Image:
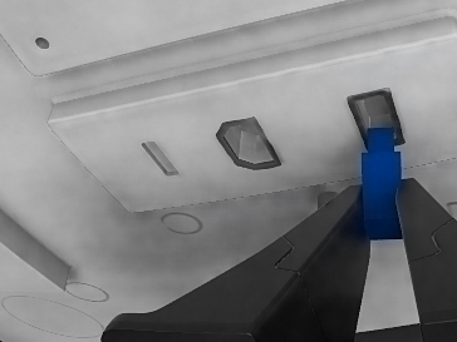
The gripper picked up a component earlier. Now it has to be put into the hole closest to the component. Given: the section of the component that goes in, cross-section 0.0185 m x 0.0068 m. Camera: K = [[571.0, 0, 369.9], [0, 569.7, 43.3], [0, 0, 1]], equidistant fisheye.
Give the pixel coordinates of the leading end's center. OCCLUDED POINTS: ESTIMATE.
(381, 150)

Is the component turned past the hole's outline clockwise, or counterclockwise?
clockwise

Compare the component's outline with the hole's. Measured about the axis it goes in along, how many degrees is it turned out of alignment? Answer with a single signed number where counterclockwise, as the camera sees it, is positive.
-10 degrees

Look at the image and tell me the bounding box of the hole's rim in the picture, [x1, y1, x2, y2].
[355, 95, 398, 145]

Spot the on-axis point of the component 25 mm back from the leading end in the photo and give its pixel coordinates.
(383, 226)

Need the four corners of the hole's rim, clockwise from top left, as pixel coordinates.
(355, 101), (384, 95), (398, 140), (371, 145)

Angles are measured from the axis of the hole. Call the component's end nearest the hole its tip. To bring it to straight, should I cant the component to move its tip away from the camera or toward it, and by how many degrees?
Tip toward the camera, 4°

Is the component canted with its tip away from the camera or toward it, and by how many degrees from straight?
Tip away from the camera, 4°

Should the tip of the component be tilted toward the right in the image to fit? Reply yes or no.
no

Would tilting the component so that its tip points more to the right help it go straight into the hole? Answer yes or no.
no

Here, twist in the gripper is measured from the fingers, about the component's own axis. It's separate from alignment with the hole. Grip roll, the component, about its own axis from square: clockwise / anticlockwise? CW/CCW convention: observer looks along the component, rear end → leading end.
Clockwise

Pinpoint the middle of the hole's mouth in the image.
(377, 121)

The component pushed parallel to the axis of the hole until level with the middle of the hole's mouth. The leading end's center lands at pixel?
(380, 143)

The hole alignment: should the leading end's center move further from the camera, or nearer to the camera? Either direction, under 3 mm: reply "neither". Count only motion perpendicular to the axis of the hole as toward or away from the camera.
Nearer

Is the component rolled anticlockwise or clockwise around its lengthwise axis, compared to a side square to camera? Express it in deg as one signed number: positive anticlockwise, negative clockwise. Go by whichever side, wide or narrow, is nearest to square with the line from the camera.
1

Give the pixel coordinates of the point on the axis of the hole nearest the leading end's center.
(378, 128)

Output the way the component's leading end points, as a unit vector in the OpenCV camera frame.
[0.00, -0.63, 0.78]

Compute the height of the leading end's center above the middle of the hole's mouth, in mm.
2.4 mm

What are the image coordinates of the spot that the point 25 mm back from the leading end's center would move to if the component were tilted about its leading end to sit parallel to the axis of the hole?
(390, 228)
